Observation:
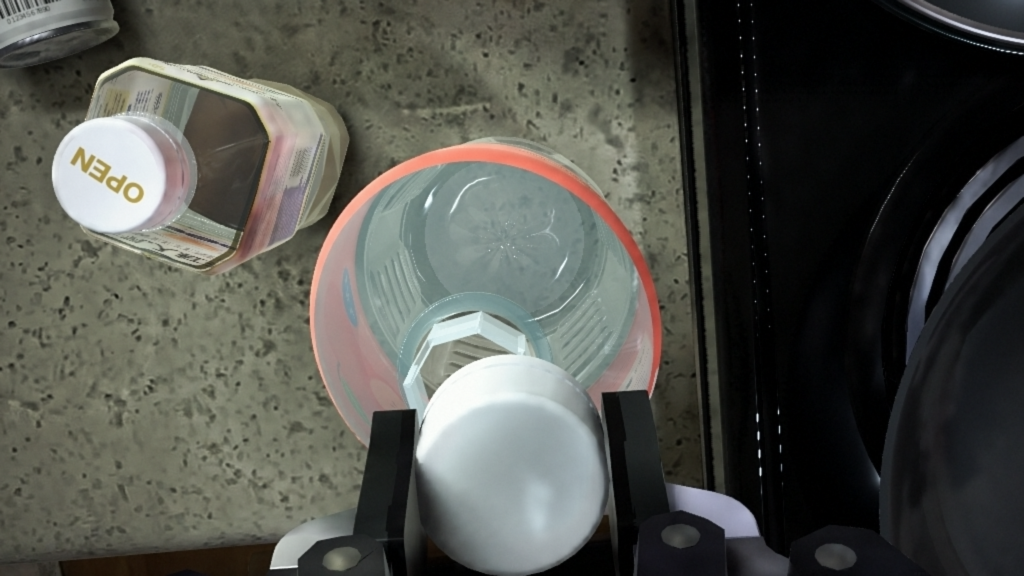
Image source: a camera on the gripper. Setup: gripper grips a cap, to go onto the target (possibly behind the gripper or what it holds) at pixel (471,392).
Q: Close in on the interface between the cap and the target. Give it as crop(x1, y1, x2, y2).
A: crop(340, 200, 680, 540)
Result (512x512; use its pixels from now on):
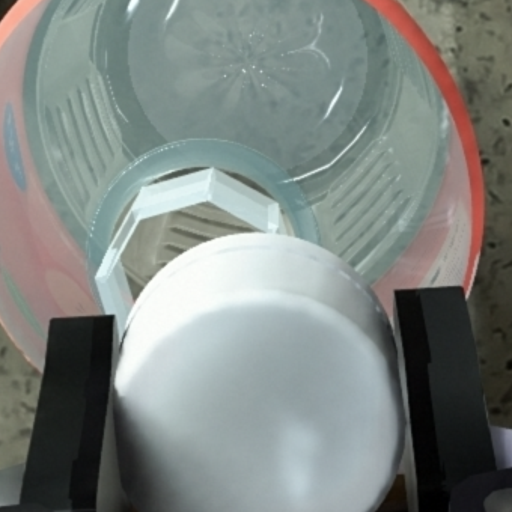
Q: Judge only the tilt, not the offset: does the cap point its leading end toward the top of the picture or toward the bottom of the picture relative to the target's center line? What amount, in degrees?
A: up, 4°
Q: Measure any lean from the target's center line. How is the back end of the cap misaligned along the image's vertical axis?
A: Tilted down
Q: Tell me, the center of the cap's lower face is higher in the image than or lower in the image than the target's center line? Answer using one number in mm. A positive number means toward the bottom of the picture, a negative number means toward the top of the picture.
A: +2.7
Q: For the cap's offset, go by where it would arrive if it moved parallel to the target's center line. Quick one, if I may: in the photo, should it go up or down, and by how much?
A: Up, 2.7 mm
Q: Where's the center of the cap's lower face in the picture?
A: (258, 365)
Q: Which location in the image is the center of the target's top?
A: (197, 289)
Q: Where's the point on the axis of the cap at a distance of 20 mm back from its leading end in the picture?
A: (253, 432)
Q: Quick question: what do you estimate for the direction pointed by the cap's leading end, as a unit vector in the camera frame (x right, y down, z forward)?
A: [0.03, -0.21, 0.98]
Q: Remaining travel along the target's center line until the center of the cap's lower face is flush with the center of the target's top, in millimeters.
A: Unclear when looking along the axis: roughly 19 to 43 mm. A look from the side would help.
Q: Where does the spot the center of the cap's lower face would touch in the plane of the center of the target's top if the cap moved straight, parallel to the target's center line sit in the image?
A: (260, 310)
